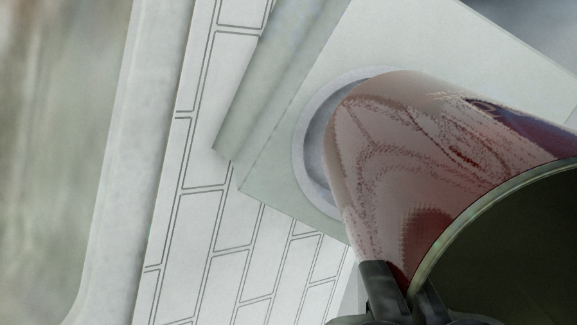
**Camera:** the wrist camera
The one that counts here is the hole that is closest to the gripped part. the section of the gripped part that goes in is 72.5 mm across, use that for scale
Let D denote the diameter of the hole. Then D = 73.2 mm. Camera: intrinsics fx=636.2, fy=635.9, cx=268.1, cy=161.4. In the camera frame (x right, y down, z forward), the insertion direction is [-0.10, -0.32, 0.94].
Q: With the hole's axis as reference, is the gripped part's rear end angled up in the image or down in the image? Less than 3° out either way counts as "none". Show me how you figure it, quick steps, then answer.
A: Leading end at (396, 145)
50 mm back along its center line: (437, 187)
If it were straight, that would be at (436, 184)
The difference has a component of 2.8 px down in the image
At about 2.52 px/mm, that's 2.8 / 2.52 = 1.1 mm
Its rear end leans asin(1.1 / 50) = 1° that way, so its leading end points up in the image
=> none
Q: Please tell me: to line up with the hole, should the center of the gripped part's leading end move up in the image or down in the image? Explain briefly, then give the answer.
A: Leading end at (396, 145), hole at (374, 148)
Gap along the axis ≈ 35.6 mm
Pushed straight in, it lands at (375, 124)
Its miss has a component of 23.8 px up in the image
Scale that way ≈ 1.92 px/mm
Offset = 23.8 / 1.92 = 12.4 mm
=> down
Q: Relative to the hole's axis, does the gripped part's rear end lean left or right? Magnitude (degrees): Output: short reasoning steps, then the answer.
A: Leading end at (396, 145)
50 mm back along its center line: (437, 187)
If it were straight, that would be at (436, 184)
The difference has a component of 1.8 px right
At about 2.6 px/mm, that's 1.8 / 2.6 = 0.7 mm
Its rear end leans asin(0.7 / 50) = 1° that way, so its leading end points left
=> right, 1°
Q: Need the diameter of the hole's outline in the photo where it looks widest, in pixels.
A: 146 px
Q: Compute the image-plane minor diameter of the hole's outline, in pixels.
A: 133 px
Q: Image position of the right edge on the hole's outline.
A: (444, 146)
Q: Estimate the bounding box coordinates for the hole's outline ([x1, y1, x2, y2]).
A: [303, 76, 444, 215]
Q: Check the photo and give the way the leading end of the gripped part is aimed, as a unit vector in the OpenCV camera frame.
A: [-0.12, -0.34, 0.93]
